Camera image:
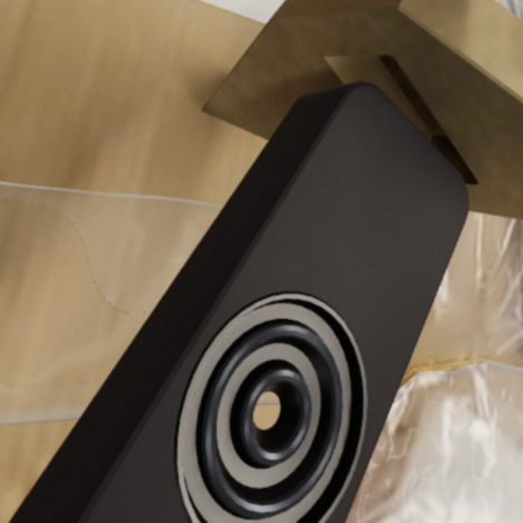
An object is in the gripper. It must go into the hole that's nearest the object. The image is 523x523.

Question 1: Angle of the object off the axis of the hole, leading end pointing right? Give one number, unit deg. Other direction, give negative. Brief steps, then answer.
Leading end at [395, 133]
50 mm back along its center line: [289, 336]
If it were straight, that would be at [285, 335]
The difference has a component of 4.1 px right
At about 5.24 px/mm, that's 4.1 / 5.24 = 0.8 mm
Its tail end leans asin(0.8 / 50) = 1° that way, so its leading end points left
Answer: -1

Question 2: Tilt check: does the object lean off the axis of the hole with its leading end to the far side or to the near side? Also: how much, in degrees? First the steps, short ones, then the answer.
If it were straight, the object would be seen about 62° from end-on
It's seen about 61° from end-on
Its tail end leans 62 - 61 = 1° to the near side, so its leading end points to the far side
Answer: Far side, 1 deg

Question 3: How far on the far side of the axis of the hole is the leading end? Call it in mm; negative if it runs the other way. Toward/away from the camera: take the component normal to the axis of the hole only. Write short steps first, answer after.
Leading end at [395, 133], hole at [402, 121]
Gap along the axis ≈ 5.0 mm
Pushed straight in, it lands at [403, 117]
Its miss has a component of 4.6 px to the near side
Scale that way ≈ 1.98 px/mm
Offset = 4.6 / 1.98 = 2.3 mm
Answer: -2.3

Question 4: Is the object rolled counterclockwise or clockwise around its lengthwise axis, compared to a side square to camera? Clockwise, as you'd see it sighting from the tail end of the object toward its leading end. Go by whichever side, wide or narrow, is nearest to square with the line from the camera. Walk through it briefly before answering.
Across its leading end, its midline runs from [345, 81] to [442, 182]
Square to the camera, that would run from [329, 95] to [464, 172]
So it's rolled about 32° clockwise
Answer: Clockwise

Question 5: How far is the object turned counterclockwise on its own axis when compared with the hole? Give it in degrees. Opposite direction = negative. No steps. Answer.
12

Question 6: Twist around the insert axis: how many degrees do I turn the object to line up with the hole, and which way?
12°, clockwise
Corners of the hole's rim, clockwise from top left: [323, 56], [391, 53], [481, 186], [411, 177]
